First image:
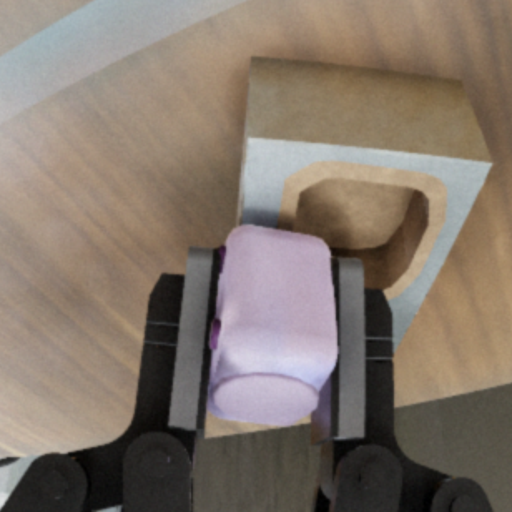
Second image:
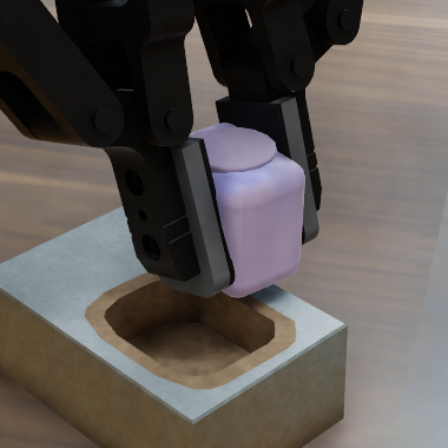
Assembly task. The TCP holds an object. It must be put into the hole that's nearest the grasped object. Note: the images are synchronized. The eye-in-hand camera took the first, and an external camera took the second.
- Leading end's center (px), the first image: [267, 268]
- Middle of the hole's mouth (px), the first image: [355, 242]
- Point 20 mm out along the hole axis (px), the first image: [362, 316]
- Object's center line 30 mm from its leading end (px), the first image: [266, 387]
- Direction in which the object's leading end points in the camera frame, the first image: [0.07, -0.77, 0.63]
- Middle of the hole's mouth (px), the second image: [187, 322]
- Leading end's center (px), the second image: [230, 263]
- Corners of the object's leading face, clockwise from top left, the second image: [162, 251], [224, 225], [299, 277], [236, 306]
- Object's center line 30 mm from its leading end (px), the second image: [229, 159]
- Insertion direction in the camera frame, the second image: [0.01, 0.84, 0.55]
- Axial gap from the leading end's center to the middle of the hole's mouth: 5.1 mm
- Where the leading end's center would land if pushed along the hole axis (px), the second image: [230, 280]
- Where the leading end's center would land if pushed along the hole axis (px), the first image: [268, 251]
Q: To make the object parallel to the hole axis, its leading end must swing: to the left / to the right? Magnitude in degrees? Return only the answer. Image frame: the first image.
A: 0 deg
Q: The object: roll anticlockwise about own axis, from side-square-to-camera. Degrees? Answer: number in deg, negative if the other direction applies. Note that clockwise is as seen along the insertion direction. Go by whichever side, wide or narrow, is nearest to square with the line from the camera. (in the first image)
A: -11
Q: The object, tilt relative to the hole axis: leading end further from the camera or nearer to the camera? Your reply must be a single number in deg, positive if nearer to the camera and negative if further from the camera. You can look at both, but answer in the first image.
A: -1
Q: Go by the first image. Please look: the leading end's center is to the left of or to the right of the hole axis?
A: Left
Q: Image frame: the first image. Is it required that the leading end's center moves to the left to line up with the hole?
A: No
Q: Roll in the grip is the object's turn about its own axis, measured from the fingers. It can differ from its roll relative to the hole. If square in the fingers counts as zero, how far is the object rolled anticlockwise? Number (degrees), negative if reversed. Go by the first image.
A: -6
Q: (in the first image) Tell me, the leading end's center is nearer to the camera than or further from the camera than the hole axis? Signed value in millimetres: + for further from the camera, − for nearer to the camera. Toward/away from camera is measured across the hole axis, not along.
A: 1.7
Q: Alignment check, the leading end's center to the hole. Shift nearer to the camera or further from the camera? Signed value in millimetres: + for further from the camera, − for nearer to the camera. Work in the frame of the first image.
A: -1.7
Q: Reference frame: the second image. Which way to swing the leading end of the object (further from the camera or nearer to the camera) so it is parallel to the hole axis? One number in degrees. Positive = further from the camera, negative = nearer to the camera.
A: -1
